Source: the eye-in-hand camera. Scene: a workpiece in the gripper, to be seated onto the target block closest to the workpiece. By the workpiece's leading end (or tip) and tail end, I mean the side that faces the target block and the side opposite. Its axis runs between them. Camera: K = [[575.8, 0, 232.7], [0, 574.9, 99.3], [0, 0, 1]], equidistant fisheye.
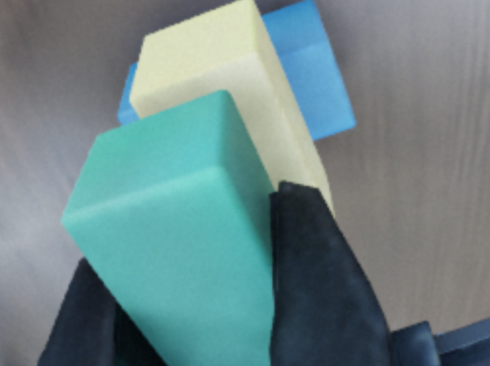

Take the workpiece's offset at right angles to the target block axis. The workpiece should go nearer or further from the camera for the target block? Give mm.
Nearer, 5 mm.
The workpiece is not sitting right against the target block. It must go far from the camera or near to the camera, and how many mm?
Near to the camera, by 5 mm.
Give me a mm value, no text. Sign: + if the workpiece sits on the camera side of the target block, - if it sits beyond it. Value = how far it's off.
-5
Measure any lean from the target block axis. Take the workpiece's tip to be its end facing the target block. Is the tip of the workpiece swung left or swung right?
It's swung right.
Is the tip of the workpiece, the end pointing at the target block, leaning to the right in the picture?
Yes
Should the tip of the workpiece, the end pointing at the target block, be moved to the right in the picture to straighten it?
No
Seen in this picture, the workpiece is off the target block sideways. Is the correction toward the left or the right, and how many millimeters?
Toward the right, 6 mm
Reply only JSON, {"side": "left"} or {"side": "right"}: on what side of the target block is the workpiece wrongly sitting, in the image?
{"side": "left"}
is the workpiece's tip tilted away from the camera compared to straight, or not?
yes
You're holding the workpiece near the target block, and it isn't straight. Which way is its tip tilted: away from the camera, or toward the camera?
away
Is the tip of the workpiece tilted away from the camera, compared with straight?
Yes
